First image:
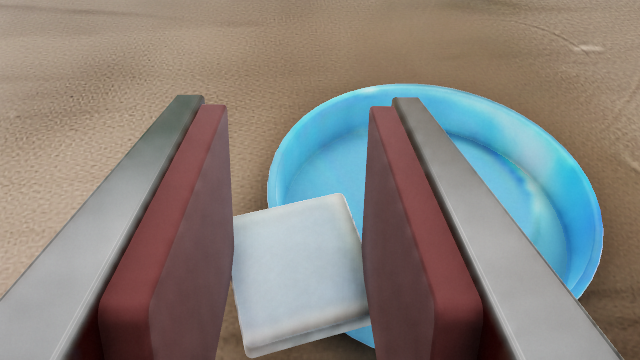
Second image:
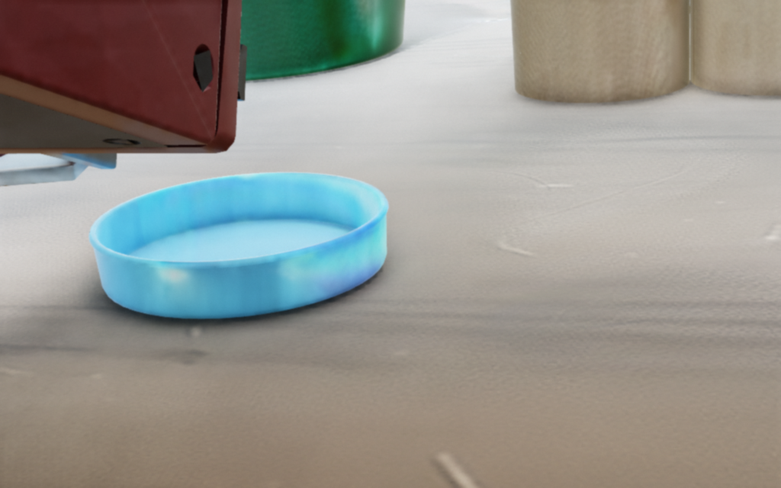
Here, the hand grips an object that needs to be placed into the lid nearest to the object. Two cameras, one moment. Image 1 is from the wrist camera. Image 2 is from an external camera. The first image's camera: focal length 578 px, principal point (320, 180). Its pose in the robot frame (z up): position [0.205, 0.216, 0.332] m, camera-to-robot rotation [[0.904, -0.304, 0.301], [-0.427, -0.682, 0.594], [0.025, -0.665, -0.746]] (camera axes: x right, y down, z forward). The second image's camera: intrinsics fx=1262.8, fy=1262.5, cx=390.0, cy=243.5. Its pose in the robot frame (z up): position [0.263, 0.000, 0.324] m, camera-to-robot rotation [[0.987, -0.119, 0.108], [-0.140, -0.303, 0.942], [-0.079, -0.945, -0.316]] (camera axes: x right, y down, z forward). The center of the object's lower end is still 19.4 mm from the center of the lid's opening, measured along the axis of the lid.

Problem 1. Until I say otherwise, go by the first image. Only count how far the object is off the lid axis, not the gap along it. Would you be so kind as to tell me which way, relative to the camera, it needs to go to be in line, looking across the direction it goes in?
Away from the camera

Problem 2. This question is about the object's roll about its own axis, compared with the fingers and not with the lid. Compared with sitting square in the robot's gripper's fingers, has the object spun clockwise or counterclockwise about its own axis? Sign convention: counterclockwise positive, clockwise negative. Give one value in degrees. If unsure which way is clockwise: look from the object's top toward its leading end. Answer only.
14

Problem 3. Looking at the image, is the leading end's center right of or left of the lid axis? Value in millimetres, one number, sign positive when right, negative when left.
-19.6

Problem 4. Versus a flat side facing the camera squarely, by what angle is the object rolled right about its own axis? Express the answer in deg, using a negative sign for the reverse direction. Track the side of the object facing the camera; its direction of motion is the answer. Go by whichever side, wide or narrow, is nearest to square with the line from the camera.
13
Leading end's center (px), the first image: (299, 273)
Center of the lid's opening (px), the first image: (432, 186)
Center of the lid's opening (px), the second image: (240, 212)
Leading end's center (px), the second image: (42, 170)
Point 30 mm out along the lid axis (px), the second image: (223, 82)
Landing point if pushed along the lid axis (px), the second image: (58, 259)
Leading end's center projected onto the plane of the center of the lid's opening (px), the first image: (299, 336)
